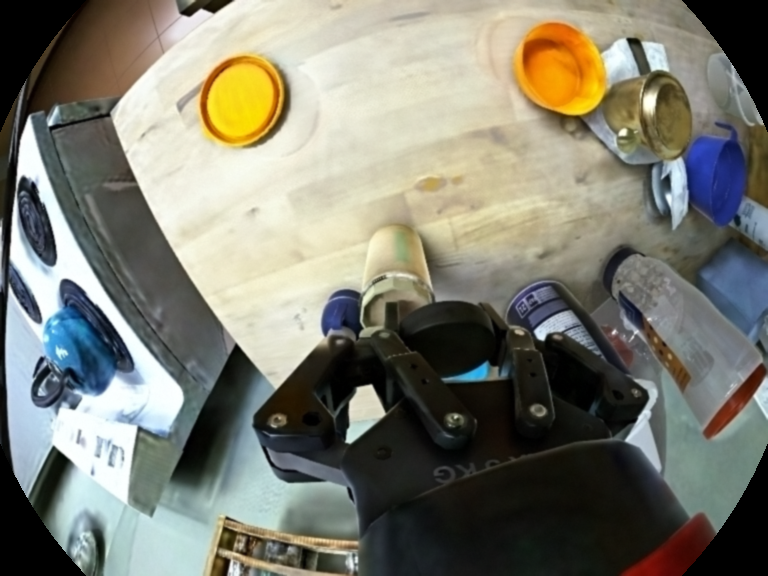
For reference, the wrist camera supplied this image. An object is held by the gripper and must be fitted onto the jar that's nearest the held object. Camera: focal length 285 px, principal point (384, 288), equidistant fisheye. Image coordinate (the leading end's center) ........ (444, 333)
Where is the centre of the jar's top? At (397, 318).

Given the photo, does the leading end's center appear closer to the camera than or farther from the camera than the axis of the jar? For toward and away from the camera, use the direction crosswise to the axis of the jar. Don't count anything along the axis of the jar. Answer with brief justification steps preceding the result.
Leading end at (444, 333), jar at (397, 318)
Gap along the axis ≈ 20.8 mm
Pushed straight on, it lands at (439, 309)
Its miss has a component of 4.9 px closer to the camera
Scale that way ≈ 1.35 px/mm
Offset = 4.9 / 1.35 = 3.6 mm
So: Closer

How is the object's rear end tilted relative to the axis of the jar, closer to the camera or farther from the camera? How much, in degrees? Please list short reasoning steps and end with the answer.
If it were straight, the object would be seen about 43° from end-on
It's seen about 53° from end-on
Its rear end leans 53 - 43 = 10° farther from the camera, so its leading end points closer to the camera
So: Farther, 10 degrees

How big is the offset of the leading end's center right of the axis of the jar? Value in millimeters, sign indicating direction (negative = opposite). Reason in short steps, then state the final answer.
Leading end at (444, 333), jar at (397, 318)
Gap along the axis ≈ 20.8 mm
Pushed straight on, it lands at (439, 309)
Its miss has a component of 42.8 px right
Scale that way ≈ 1.73 px/mm
Offset = 42.8 / 1.73 = 24.7 mm
So: +24.7

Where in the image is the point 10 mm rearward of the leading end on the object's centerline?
(446, 349)

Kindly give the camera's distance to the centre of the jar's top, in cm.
16.7 cm

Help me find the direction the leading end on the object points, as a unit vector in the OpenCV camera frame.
[0.02, -0.68, 0.73]
